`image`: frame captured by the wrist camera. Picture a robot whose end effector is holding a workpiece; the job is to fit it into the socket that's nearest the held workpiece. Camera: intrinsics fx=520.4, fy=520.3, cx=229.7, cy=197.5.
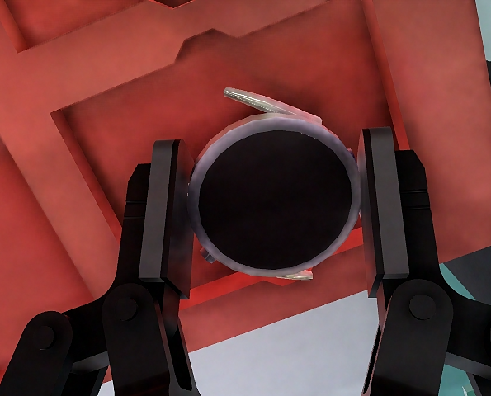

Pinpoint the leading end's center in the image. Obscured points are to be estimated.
(270, 188)
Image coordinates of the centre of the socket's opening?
(251, 170)
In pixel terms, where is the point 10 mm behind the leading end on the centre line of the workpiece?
(275, 203)
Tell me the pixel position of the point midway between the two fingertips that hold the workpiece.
(272, 165)
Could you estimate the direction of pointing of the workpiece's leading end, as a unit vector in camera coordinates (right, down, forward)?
[-0.05, -0.42, 0.91]
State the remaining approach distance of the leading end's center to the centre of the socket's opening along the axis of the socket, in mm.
8.3 mm
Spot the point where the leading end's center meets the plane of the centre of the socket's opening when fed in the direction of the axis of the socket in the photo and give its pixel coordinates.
(266, 177)
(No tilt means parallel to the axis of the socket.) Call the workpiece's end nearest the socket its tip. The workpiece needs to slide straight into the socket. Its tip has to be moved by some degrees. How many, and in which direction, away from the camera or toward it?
2 degrees, away from the camera.
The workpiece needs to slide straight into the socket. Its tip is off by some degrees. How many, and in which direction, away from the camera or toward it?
2 degrees, toward the camera.
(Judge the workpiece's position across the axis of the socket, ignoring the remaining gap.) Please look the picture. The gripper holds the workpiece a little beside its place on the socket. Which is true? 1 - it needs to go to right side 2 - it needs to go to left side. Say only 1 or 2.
2
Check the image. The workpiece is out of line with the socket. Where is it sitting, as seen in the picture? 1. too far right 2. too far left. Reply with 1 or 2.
1
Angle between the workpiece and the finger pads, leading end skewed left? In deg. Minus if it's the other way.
+10
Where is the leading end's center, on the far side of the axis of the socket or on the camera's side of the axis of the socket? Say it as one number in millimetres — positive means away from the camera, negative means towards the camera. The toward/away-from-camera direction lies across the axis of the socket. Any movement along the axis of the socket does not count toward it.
+3.8
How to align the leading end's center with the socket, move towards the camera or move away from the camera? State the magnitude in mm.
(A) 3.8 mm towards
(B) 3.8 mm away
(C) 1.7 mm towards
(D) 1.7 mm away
A
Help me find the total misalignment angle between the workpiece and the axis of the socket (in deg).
3 degrees
